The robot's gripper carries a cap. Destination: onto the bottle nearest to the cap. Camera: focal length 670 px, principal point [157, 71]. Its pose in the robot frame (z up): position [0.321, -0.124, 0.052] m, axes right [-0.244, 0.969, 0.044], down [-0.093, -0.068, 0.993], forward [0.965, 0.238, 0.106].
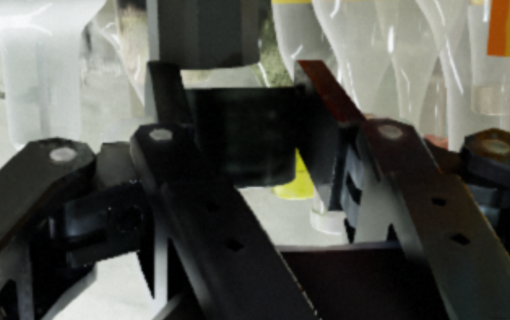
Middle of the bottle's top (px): [203, 64]
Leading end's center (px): [230, 87]
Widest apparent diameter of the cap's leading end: 128 px
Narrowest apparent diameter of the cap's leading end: 1 px
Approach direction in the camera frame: [-0.04, -0.99, -0.11]
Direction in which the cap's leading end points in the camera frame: [-0.02, -1.00, 0.02]
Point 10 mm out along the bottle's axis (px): [205, 102]
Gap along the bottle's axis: 6 mm
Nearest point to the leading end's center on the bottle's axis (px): [204, 88]
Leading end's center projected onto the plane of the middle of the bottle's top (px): [229, 63]
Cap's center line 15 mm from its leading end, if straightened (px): [232, 143]
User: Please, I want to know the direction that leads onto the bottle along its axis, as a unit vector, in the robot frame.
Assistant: [0.00, 0.00, -1.00]
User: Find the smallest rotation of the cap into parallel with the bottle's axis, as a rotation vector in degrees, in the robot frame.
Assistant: [-3, 7, 0]
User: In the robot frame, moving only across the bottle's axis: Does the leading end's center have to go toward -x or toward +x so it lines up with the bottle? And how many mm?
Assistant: +x, 2 mm
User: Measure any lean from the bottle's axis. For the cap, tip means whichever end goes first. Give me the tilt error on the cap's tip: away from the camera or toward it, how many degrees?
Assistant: Away from the camera, 7°
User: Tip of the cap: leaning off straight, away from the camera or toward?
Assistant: Away
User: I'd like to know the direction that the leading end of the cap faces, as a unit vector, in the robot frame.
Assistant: [0.12, 0.05, -0.99]
